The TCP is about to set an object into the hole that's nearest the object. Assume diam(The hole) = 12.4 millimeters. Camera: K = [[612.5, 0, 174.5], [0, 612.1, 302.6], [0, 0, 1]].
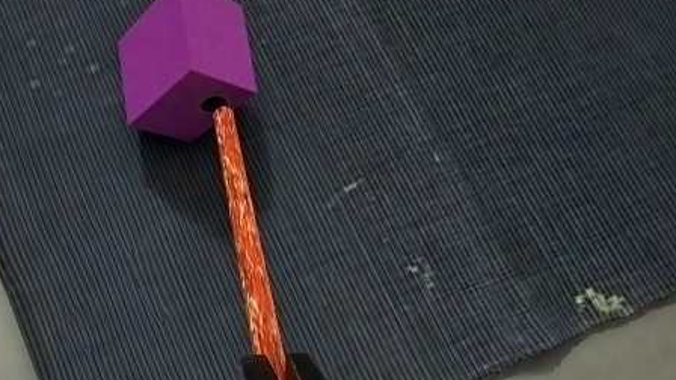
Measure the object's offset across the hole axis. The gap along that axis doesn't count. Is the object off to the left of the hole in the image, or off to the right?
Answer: It's off to the right.

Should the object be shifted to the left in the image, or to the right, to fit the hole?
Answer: It should be shifted to the left.

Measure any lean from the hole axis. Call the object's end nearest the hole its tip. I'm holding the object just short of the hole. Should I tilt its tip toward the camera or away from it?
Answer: Toward the camera.

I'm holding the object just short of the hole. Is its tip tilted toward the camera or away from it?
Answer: Away from the camera.

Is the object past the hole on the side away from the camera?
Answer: No

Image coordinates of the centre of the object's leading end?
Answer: (223, 114)

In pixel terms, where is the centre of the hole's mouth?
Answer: (213, 104)

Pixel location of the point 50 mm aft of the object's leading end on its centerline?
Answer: (236, 187)

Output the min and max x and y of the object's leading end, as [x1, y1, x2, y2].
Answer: [213, 105, 233, 123]

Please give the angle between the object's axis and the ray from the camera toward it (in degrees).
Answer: 32 deg

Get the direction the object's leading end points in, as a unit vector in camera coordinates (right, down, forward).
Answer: [-0.05, -0.75, 0.66]

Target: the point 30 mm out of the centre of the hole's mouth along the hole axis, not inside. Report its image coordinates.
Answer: (223, 166)

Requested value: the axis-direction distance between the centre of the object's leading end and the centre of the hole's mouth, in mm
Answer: 8.9 mm

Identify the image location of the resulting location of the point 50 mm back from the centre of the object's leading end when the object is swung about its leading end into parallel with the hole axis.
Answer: (240, 223)

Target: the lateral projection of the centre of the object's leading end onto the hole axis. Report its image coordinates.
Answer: (216, 122)

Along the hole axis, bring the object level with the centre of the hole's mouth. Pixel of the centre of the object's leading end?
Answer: (220, 96)
